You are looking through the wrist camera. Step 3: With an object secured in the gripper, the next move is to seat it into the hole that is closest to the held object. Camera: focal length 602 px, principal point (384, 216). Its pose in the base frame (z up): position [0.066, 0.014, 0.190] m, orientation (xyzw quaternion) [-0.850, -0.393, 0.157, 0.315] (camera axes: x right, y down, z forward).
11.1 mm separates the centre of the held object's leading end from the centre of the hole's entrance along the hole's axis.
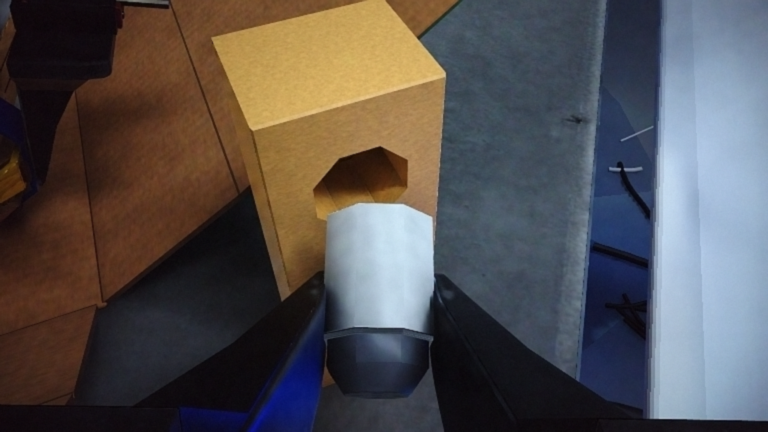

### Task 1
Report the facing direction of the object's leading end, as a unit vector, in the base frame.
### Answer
[-0.72, 0.62, 0.32]
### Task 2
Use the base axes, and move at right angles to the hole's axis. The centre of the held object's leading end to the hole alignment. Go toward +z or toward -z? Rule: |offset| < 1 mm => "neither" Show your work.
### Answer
Move to the right ≈ 0.3 mm, along [0.28, 0.91, 0.30]
Move further from the camera ≈ 0.3 mm, along [0.09, 0.28, -0.95]
z: 0.3 × 0.3 + 0.3 × -0.95 = -0.2 mm
So: neither
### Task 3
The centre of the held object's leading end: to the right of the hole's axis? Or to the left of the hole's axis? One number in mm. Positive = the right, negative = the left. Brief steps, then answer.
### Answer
Leading end at (379, 222), hole at (362, 188)
Gap along the axis ≈ 11.1 mm
Pushed straight in, it lands at (360, 188)
Its miss has a component of 1.2 px to the left
Scale that way ≈ 4.31 px/mm
Offset = 1.2 / 4.31 = 0.3 mm
So: -0.3
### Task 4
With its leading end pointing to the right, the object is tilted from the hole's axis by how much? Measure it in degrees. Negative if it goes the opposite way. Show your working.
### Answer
Leading end at (379, 222)
30 mm back along its center line: (377, 360)
If it were straight, that would be at (440, 331)
The difference has a component of 71.2 px to the left
At about 5.11 px/mm, that's 71.2 / 5.11 = 13.9 mm
Its back end leans asin(13.9 / 30) = 28° that way, so its leading end points to the right
So: 28
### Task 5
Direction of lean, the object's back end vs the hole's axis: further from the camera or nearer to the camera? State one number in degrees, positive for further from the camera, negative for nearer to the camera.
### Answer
12
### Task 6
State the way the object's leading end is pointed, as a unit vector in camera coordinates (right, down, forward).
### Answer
[0.01, -0.92, 0.38]
